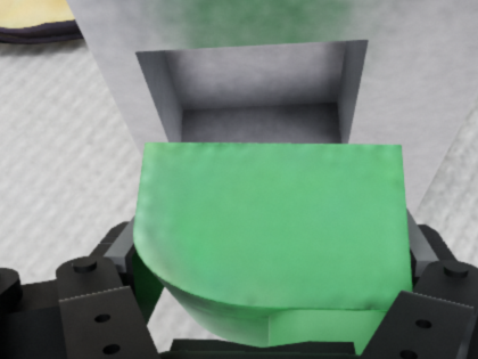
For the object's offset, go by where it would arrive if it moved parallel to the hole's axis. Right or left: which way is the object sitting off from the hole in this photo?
right
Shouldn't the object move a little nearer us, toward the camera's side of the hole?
No
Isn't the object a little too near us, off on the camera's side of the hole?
Yes
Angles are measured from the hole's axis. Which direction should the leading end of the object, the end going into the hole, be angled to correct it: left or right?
left
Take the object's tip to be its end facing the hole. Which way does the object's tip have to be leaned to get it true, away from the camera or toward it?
Away
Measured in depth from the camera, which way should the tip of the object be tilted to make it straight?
Away from the camera
